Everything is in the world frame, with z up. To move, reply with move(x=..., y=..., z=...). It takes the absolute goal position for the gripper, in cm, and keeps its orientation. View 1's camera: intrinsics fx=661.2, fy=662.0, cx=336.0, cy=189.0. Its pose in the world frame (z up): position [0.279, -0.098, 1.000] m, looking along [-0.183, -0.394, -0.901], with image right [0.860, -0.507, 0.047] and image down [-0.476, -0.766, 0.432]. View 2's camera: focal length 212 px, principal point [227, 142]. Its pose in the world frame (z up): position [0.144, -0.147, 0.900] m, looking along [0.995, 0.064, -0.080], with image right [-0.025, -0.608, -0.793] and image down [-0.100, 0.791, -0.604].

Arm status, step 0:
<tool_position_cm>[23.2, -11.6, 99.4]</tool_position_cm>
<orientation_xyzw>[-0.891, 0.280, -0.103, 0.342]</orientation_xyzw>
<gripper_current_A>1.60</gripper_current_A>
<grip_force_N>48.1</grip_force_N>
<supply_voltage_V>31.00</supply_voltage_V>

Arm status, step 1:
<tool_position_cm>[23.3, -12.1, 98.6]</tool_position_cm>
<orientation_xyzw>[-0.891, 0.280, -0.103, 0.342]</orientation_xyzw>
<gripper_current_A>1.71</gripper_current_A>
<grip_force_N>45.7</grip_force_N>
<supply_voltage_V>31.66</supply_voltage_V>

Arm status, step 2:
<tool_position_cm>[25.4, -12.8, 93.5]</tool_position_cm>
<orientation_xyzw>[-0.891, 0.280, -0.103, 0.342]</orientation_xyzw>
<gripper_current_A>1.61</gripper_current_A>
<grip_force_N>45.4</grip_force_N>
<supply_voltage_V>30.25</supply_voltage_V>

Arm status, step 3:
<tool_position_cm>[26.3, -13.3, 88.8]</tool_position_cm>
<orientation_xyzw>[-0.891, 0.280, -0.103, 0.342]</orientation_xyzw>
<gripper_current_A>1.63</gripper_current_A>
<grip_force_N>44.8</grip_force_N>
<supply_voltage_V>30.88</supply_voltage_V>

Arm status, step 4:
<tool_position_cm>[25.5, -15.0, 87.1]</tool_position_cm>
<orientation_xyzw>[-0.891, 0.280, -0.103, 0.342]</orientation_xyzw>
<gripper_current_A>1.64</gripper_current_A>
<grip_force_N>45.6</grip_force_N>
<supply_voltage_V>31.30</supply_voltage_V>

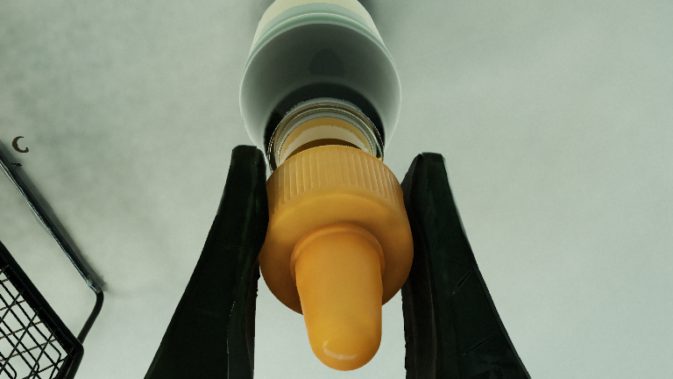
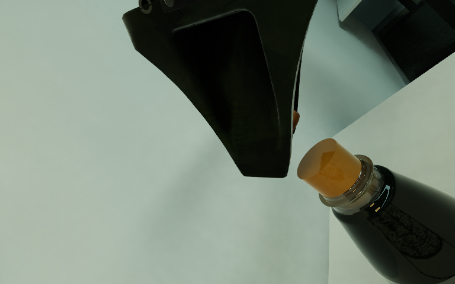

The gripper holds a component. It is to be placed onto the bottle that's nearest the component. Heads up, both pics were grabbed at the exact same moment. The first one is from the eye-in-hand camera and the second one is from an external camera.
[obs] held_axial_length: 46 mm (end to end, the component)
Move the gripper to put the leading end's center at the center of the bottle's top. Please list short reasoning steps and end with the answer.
Now at [25.5, -15.0, 87.1]
Move by [-0.2, -0.3, -2.1]
x: 25.5 - 0.2 = 25.3
y: -15.0 - 0.3 = -15.3
z: 87.1 - 2.1 = 85.0
Answer: move(x=25.3, y=-15.3, z=85.0)
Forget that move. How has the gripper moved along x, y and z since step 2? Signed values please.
[0.1, -2.2, -6.4]
